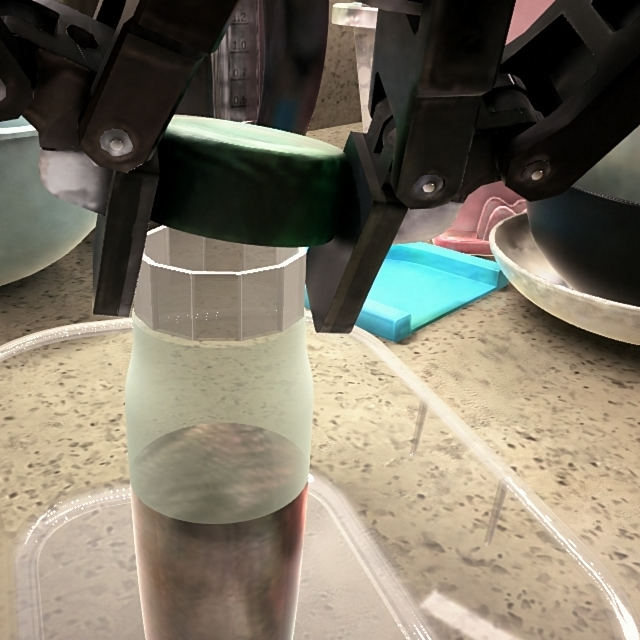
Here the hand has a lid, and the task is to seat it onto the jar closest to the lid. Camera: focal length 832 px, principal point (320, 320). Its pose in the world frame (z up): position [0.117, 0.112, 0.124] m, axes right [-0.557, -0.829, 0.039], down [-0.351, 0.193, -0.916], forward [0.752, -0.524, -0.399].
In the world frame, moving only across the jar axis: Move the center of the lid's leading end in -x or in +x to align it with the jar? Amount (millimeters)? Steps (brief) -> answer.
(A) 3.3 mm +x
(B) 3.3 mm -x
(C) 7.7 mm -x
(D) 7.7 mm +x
Move right ≈ -2.7 mm, along [-0.47, -0.88, 0.00]
Move away from the camera ≈ 2.3 mm, along [0.88, -0.47, 0.00]
x: -2.7 × -0.47 + 2.3 × 0.88 = 3.3 mm
So: A
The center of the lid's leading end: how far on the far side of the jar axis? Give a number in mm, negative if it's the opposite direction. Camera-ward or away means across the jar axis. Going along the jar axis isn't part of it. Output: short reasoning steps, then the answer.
Bottom at (233, 219), jar at (220, 244)
Gap along the axis ≈ 6.0 mm
Pushed straight on, it lands at (233, 248)
Its miss has a component of 3.6 px toward the camera
Scale that way ≈ 1.55 px/mm
Offset = 3.6 / 1.55 = 2.3 mm
So: -2.3
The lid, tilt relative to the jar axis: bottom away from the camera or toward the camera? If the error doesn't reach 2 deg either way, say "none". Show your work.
If it were straight, the lid would be seen about 73° from end-on
It's seen about 78° from end-on
Its top leans 78 - 73 = 5° away from the camera, so its bottom points toward the camera
So: Toward
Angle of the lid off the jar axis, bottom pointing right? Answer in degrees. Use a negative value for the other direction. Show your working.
Bottom at (233, 219)
10 mm back along its center line: (240, 170)
If it were straight, that would be at (233, 170)
The difference has a component of 7.4 px right
At about 5.07 px/mm, that's 7.4 / 5.07 = 1.5 mm
Its top leans asin(1.5 / 10) = 9° that way, so its bottom points left
So: -9
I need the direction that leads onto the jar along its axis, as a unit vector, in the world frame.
[0.00, 0.00, -1.00]
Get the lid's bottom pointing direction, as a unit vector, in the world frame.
[0.01, 0.16, -0.99]
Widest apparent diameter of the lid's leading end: 206 px
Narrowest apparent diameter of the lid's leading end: 45 px
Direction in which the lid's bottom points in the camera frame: [-0.18, 0.93, 0.31]
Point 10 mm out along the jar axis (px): (219, 197)
